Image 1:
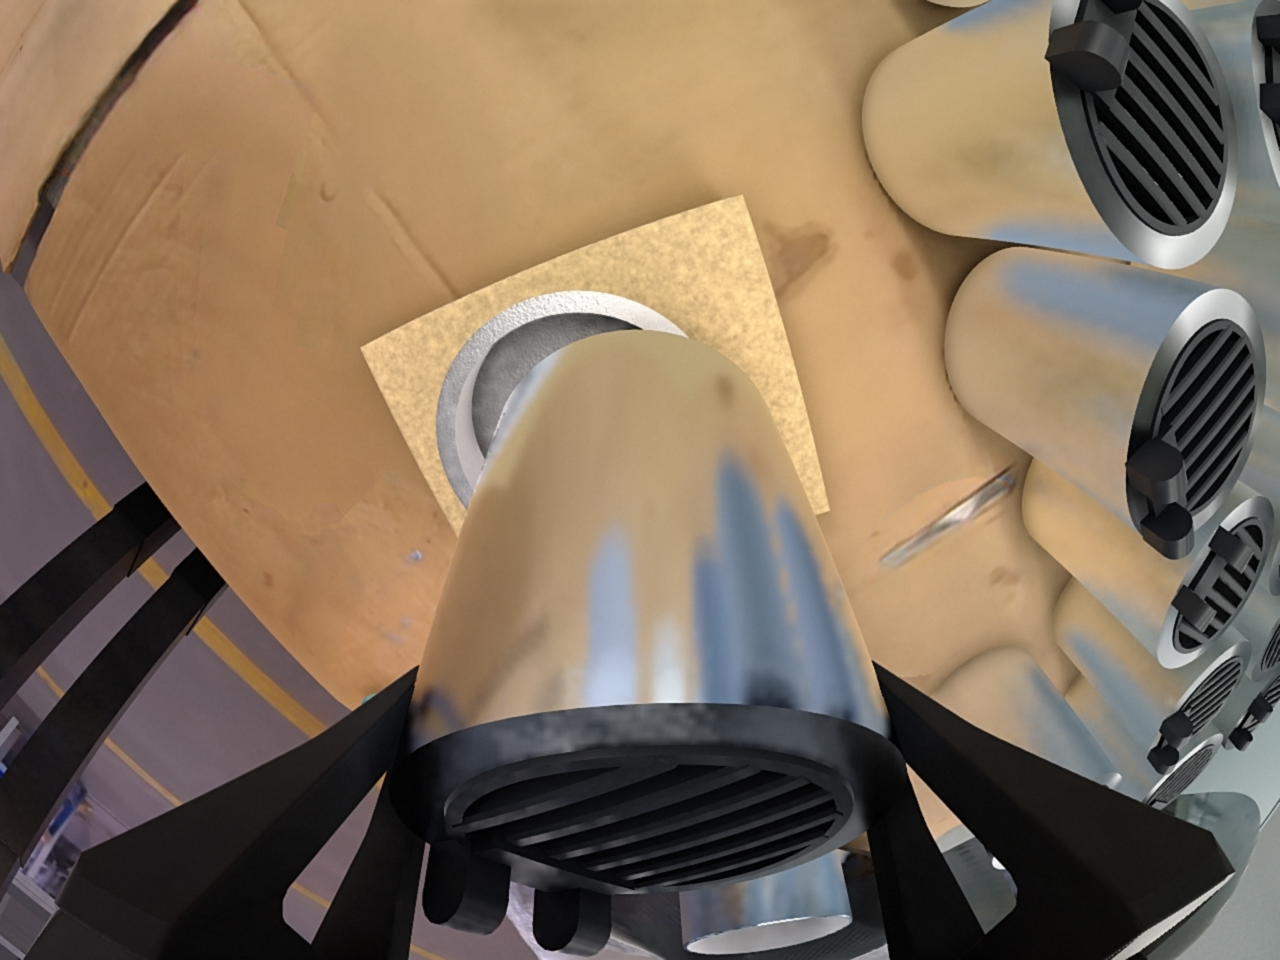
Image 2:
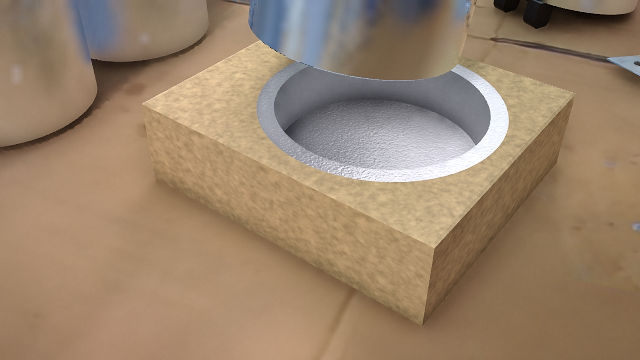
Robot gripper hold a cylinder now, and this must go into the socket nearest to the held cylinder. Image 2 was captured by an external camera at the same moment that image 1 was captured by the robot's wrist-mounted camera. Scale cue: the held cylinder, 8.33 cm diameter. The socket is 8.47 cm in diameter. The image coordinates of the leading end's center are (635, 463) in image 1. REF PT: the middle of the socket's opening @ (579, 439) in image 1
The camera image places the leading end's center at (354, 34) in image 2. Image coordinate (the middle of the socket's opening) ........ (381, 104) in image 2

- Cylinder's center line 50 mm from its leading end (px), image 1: (640, 586)
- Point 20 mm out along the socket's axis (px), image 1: (574, 464)
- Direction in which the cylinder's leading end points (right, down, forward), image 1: [-0.03, -0.58, 0.82]
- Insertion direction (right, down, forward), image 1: [-0.03, -0.42, 0.91]
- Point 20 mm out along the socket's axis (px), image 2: (384, 59)
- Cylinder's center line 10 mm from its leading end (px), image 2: (359, 9)
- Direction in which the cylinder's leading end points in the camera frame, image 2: [-0.16, 0.83, 0.54]
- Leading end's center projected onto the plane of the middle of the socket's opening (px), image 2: (352, 85)
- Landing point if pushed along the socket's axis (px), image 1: (634, 435)
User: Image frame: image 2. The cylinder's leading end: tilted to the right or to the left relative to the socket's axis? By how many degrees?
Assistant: Left, 8°
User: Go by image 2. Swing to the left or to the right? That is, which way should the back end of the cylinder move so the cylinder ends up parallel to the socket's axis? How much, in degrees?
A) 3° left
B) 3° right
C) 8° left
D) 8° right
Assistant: C
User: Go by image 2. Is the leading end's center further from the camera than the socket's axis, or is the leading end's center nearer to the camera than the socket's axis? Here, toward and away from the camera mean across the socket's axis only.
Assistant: Further
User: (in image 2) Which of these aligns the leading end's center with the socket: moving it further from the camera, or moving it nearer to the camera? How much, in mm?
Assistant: Nearer, 13.8 mm
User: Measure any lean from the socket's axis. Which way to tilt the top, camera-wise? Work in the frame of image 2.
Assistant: Toward the camera.
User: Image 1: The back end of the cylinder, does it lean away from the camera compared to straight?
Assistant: Yes
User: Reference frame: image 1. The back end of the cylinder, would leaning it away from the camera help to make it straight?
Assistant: No
